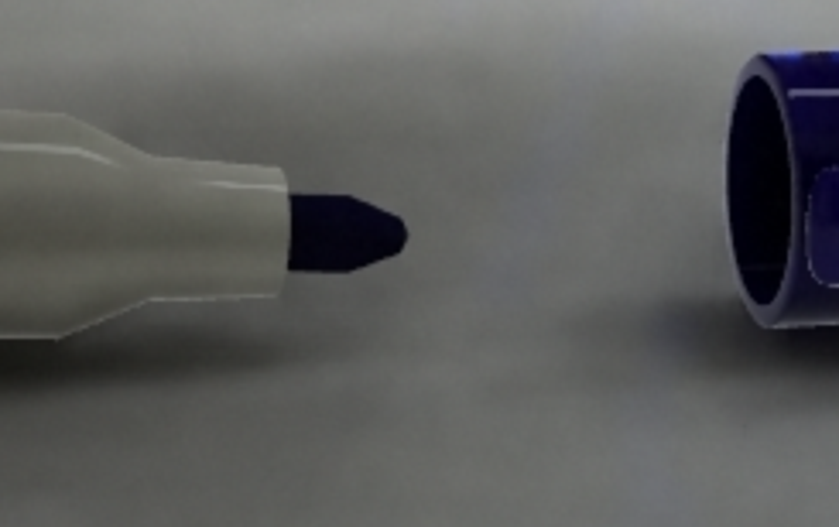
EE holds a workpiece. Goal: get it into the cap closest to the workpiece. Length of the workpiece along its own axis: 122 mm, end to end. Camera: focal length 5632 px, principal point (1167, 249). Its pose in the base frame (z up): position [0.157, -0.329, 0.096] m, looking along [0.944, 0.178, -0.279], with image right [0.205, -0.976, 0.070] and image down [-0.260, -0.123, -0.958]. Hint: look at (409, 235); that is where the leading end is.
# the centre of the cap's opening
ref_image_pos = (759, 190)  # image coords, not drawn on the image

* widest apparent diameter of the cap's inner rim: 231 px
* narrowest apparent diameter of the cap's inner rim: 64 px
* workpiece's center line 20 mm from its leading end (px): (50, 225)
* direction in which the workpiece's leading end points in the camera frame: [0.93, 0.03, 0.35]
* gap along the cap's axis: 20.2 mm
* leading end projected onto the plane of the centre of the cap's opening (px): (756, 223)

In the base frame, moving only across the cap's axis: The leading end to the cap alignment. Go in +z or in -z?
+z

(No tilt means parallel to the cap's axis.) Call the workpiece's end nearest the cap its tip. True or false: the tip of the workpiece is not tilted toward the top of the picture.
True

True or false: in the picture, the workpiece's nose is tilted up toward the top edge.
False

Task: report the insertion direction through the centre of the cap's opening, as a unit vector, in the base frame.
[0.53, -0.85, 0.00]

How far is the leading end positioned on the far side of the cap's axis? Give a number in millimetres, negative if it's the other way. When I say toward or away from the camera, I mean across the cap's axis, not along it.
0.9

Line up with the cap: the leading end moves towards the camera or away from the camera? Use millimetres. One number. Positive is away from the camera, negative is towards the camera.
-0.9

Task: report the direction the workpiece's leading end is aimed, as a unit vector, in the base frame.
[0.52, -0.85, -0.06]

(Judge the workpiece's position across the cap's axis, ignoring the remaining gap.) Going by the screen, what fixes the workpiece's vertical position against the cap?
Bring it higher

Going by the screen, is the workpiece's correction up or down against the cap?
The correction is up on the screen.
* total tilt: 4°
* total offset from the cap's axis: 2.1 mm
